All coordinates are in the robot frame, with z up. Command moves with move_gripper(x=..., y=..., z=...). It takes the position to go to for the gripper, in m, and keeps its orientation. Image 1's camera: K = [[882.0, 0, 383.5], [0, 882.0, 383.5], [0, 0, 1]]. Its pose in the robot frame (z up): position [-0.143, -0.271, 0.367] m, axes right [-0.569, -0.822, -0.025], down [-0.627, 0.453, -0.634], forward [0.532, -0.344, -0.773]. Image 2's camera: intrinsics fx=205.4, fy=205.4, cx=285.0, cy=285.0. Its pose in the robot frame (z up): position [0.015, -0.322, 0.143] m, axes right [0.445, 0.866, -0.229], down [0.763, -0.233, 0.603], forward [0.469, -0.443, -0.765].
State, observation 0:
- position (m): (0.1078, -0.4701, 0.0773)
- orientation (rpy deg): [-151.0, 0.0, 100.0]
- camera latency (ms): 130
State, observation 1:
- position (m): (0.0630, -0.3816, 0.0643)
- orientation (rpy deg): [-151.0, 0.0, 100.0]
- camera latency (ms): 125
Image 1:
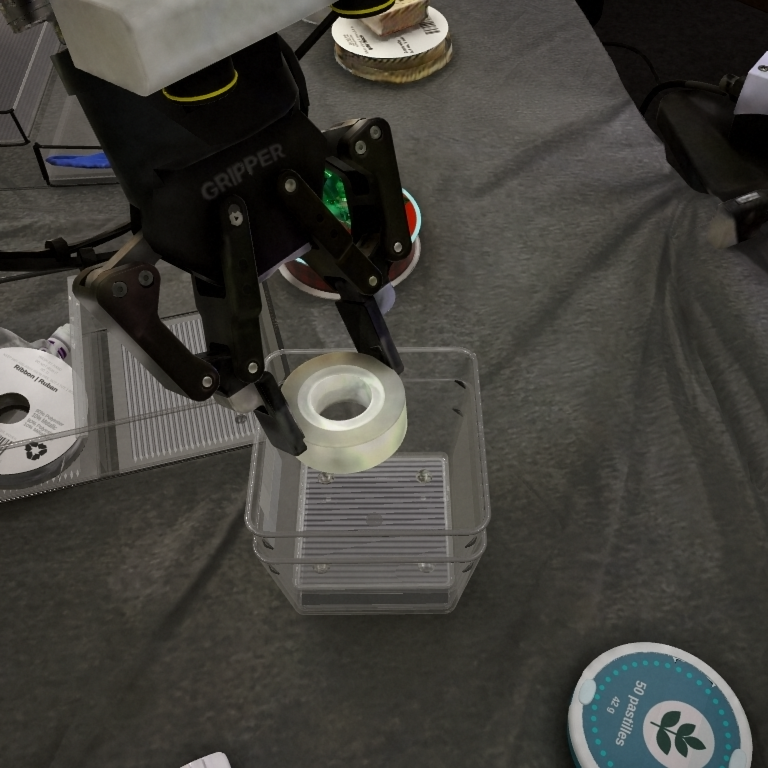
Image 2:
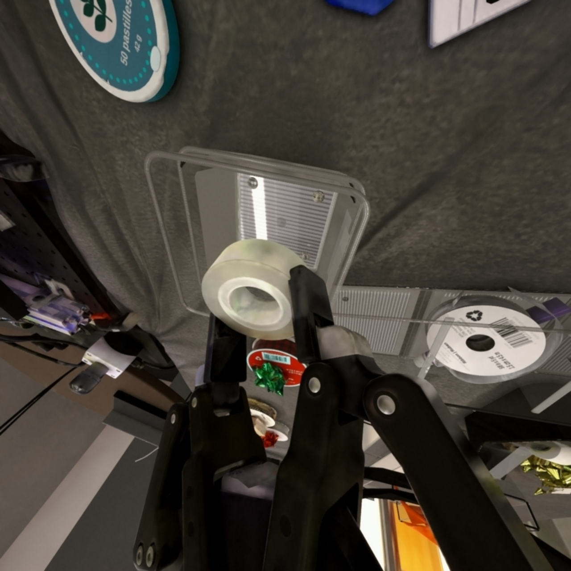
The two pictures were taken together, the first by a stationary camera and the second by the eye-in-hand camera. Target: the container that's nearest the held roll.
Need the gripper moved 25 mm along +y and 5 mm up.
move_gripper(x=0.0630, y=-0.3566, z=0.0693)
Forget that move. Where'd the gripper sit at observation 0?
(0.1078, -0.4701, 0.0773)
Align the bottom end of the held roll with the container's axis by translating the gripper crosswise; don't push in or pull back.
move_gripper(x=0.0545, y=-0.3879, z=0.0643)
